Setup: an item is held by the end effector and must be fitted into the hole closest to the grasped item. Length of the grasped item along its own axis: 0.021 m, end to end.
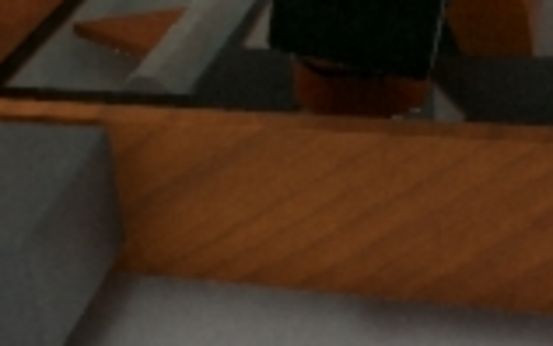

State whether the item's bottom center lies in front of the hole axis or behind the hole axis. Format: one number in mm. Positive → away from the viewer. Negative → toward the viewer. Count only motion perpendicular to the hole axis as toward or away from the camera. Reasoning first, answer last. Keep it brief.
Bottom at (364, 95), hole at (378, 111)
Gap along the axis ≈ 1.0 mm
Pushed straight in, it lands at (364, 103)
Its miss has a component of 9.2 px away from the viewer
Scale that way ≈ 4.05 px/mm
Offset = 9.2 / 4.05 = 2.3 mm
So: 2.3

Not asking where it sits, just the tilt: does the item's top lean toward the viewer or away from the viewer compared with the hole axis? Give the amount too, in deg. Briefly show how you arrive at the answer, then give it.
If it were straight, the item would be seen about 62° from end-on
It's seen about 63° from end-on
Its top leans 63 - 62 = 1° away from the viewer, so its bottom points toward the viewer
So: away, 1°

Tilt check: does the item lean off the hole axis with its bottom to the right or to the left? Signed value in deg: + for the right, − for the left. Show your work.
Bottom at (364, 95)
10 mm back along its center line: (358, 18)
If it were straight, that would be at (358, 18)
The difference has a component of 0.5 px to the left
At about 8.7 px/mm, that's 0.5 / 8.7 = 0.1 mm
Its top leans asin(0.1 / 10) = 1° that way, so its bottom points to the right
So: 1

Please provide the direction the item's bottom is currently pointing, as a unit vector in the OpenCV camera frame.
[0.12, 0.94, 0.33]

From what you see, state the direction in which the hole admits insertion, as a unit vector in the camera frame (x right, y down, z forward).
[0.11, 0.93, 0.34]
